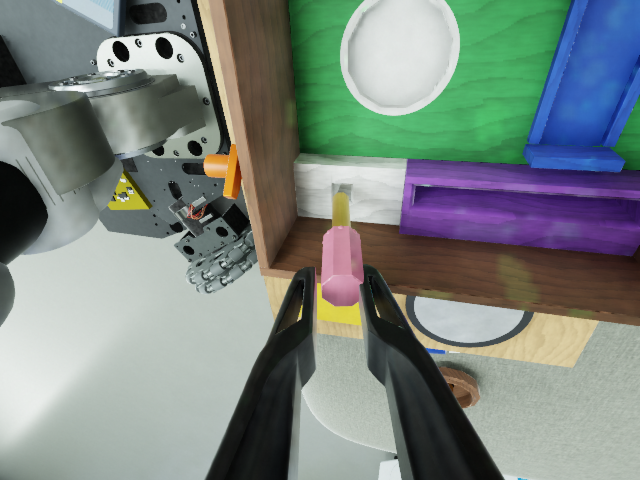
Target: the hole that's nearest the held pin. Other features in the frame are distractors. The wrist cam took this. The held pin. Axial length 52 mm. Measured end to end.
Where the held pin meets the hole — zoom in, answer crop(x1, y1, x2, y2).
crop(290, 130, 400, 240)
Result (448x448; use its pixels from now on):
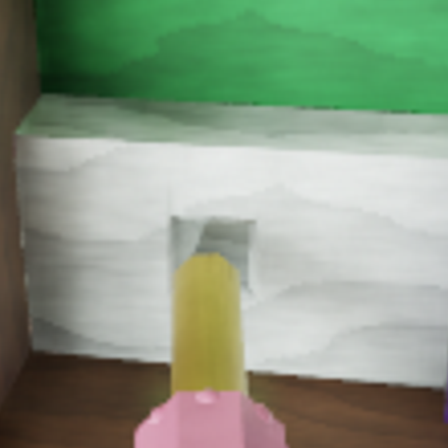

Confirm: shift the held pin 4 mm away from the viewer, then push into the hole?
No. Tilt the held pin's rear end 10° to the left and 4° away from the viewer, pivoting on its leading end. Then make that move, and guide it straight in.
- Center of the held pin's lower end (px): [205, 268]
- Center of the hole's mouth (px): [213, 258]
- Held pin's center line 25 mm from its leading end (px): [209, 418]
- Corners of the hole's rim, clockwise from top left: [172, 218], [255, 224], [254, 298], [173, 291]
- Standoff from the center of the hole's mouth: 9 mm
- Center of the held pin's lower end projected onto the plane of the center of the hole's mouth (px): [222, 226]
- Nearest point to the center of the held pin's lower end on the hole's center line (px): [197, 301]
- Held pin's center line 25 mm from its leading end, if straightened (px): [147, 419]
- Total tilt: 11°
